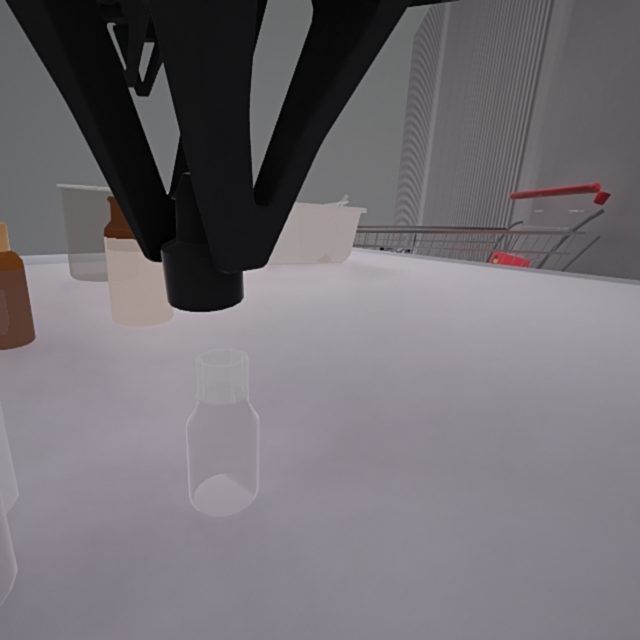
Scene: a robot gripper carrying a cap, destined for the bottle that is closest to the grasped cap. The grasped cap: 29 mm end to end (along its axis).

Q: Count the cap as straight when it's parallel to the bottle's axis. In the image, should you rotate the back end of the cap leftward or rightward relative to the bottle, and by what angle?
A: Rightward, 4°
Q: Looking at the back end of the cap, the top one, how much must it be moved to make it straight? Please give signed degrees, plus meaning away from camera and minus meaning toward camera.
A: +9°
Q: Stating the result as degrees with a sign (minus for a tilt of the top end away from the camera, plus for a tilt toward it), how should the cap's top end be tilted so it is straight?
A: -9°
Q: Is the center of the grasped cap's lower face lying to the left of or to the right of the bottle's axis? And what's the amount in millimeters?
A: 3.5 mm left
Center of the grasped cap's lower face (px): (206, 297)
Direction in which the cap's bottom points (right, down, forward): [-0.04, 0.90, 0.43]
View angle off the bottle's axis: 68°
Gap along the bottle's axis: 16.3 mm
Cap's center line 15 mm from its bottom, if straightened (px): (205, 236)
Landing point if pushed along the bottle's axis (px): (208, 357)
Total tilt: 10°
